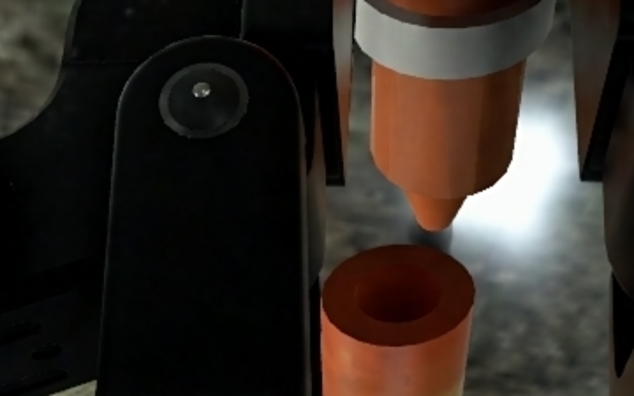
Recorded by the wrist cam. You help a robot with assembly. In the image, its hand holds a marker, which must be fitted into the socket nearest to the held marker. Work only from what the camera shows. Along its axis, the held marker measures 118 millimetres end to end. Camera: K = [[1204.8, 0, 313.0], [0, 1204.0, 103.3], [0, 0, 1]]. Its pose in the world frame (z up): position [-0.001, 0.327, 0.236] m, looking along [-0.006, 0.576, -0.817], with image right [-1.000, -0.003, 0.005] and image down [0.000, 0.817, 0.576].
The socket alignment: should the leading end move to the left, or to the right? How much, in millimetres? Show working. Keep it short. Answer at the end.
Leading end at (435, 218), socket at (398, 293)
Gap along the axis ≈ 15.2 mm
Pushed straight in, it lands at (428, 313)
Its miss has a component of 30.8 px to the right
Scale that way ≈ 8.13 px/mm
Offset = 30.8 / 8.13 = 3.8 mm
Final answer: Left, 3.8 mm
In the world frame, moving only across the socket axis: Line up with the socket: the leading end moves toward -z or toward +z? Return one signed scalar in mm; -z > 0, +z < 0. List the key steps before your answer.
Move to the right ≈ -3.8 mm, along [-0.99, 0.00, 0.12]
Move further from the camera ≈ 3.0 mm, along [-0.12, 0.00, -0.99]
z: -3.8 × 0.12 + 3.0 × -0.99 = -3.4 mm
Final answer: 3.4
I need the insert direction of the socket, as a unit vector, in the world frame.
[0.00, 1.00, 0.00]
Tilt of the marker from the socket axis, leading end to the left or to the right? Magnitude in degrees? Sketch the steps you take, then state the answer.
Leading end at (435, 218)
20 mm back along its center line: (445, 90)
If it were straight, that would be at (447, 73)
The difference has a component of 0.5 px to the left
At about 9.6 px/mm, that's 0.5 / 9.6 = 0.1 mm
Its rear end leans asin(0.1 / 20) = 0° that way
Final answer: 0 degrees
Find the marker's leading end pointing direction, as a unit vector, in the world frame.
[-0.02, 0.99, -0.13]
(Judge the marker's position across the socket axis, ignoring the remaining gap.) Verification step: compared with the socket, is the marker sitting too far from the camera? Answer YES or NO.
NO
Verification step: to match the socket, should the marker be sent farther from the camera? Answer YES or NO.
YES
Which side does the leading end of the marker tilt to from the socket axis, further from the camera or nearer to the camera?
Further
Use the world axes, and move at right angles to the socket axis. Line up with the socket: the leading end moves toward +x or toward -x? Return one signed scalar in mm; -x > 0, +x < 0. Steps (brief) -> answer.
Move to the right ≈ -3.8 mm, along [-0.99, 0.00, 0.12]
Move further from the camera ≈ 3.0 mm, along [-0.12, 0.00, -0.99]
x: -3.8 × -0.99 + 3.0 × -0.12 = 3.4 mm
Final answer: -3.4
